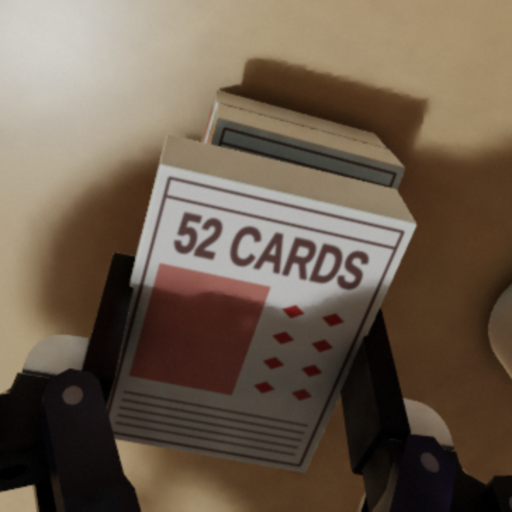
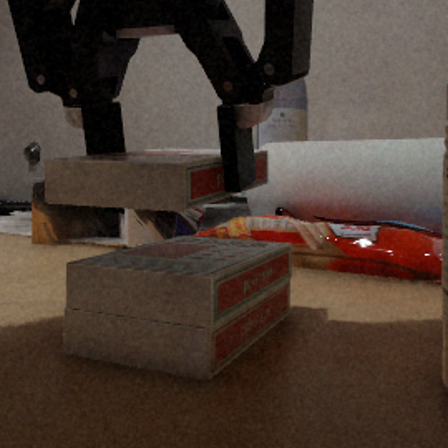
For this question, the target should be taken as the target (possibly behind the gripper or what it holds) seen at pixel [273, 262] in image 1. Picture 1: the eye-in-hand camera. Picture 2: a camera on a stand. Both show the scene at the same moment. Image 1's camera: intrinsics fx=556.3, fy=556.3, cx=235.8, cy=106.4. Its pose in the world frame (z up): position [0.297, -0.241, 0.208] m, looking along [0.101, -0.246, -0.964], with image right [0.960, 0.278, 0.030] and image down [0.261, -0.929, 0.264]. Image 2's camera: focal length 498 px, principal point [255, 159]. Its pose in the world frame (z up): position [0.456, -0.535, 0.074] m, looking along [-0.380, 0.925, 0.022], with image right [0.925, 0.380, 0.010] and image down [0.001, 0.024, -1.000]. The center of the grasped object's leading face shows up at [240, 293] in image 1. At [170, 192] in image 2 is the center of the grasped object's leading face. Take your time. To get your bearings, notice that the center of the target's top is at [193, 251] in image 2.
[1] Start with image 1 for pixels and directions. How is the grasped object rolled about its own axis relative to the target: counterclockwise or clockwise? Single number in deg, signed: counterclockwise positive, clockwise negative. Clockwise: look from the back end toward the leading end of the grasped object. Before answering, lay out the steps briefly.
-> Across its leading end, its midline runs from [132, 270] to [343, 315]
Matched to the target, that would run from [132, 269] to [343, 316]
So it's rolled about 1° counterclockwise
Answer: 1
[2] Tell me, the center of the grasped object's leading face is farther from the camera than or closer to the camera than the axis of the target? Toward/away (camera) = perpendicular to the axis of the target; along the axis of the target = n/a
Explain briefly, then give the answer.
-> Image 1: leading end at [240, 293], target at [273, 262]
Image 2: leading end at [170, 192], target at [193, 251]
Let g be the gap along the axis, d the offset away from image 1's camera, and s the offset to the right in image 1
s ≈ -11.7 mm
In image 1 it looks 7.2 mm out along the axis: 0.52 g + 0.85 d + 0.05 s = 7.2
In image 2 it looks 27.3 mm out along the axis: 0.99 g - 0.16 d - 0.02 s = 27.3
Solving: g = 26.2 mm, d = -6.9 mm
Answer: closer
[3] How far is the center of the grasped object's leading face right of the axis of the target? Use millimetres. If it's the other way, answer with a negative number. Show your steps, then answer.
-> Leading end at [240, 293], target at [273, 262]
Gap along the axis ≈ 26.3 mm
Pushed straight on, it lands at [237, 248]
Its miss has a component of 34.1 px left
Scale that way ≈ 2.91 px/mm
Offset = 34.1 / 2.91 = 11.7 mm
Answer: -11.7
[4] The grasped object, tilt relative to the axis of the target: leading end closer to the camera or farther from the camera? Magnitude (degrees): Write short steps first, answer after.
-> If it were straight, the grasped object would be seen about 34° from end-on
It's seen about 39° from end-on
Its back end leans 39 - 34 = 5° farther from the camera, so its leading end points closer to the camera
Answer: 5° closer
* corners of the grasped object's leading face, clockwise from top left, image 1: [166, 132], [397, 188], [298, 421], [103, 384]
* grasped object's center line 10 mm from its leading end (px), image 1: [241, 317]
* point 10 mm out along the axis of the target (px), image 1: [276, 278]
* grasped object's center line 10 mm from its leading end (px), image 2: [170, 171]
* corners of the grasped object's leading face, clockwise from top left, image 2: [44, 203], [162, 179], [268, 183], [184, 212]
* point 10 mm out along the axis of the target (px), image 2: [193, 229]
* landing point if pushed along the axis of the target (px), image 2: [170, 248]
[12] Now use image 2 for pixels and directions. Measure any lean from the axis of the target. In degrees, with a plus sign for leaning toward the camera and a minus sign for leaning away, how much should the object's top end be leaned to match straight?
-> -5°
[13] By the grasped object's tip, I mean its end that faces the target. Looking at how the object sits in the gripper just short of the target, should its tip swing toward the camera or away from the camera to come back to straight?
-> Its tip should swing 5° toward the camera.
